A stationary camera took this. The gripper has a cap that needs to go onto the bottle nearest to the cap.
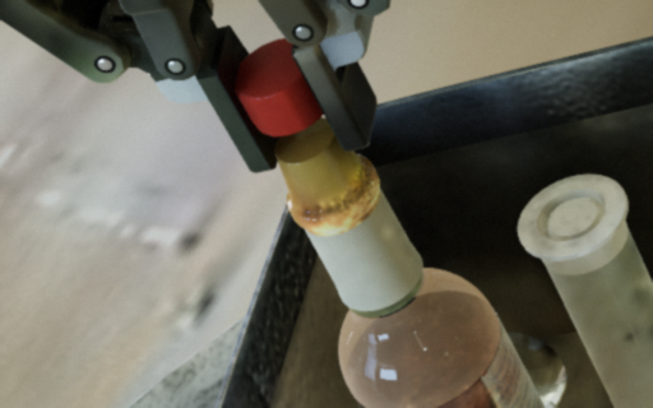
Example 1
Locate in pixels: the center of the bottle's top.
[304, 140]
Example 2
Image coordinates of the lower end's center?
[294, 106]
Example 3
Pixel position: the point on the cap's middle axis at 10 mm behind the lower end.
[279, 79]
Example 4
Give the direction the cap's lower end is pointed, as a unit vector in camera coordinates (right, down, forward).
[0.39, 0.70, 0.60]
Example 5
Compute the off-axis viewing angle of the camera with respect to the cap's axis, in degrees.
56
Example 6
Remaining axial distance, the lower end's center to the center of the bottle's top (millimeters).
9.8 mm
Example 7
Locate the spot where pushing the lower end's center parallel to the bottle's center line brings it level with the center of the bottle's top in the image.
[308, 131]
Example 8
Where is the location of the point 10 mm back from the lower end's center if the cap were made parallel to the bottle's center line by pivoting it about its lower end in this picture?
[279, 79]
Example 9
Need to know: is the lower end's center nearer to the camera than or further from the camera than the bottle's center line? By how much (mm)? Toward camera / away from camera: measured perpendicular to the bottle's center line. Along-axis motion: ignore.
2.6 mm further
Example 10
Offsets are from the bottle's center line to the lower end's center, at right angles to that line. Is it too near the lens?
No
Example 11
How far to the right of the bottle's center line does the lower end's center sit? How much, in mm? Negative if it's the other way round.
1.9
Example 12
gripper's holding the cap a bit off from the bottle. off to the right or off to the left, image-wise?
to the right
